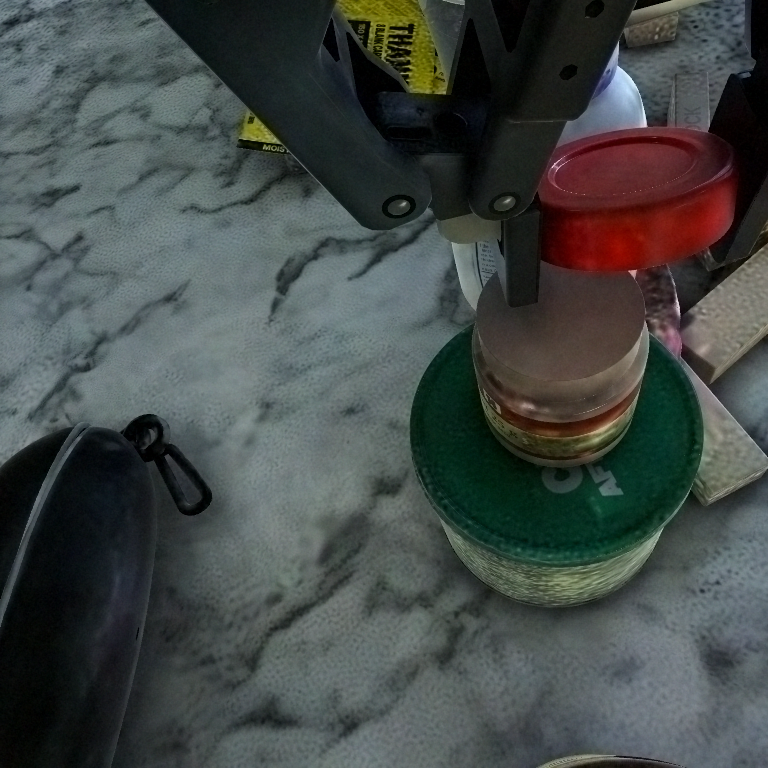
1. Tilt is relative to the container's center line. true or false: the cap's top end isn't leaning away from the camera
false
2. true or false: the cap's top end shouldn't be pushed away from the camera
true
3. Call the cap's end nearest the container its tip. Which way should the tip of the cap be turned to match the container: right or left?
Left
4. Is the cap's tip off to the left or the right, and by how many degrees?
The right, 7°
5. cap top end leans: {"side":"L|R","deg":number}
{"side":"L","deg":7}
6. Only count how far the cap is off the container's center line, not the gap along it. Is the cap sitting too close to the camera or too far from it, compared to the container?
Too far
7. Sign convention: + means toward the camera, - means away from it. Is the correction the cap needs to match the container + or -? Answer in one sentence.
The correction is +.
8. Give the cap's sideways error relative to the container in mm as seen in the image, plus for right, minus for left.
+12.6 mm
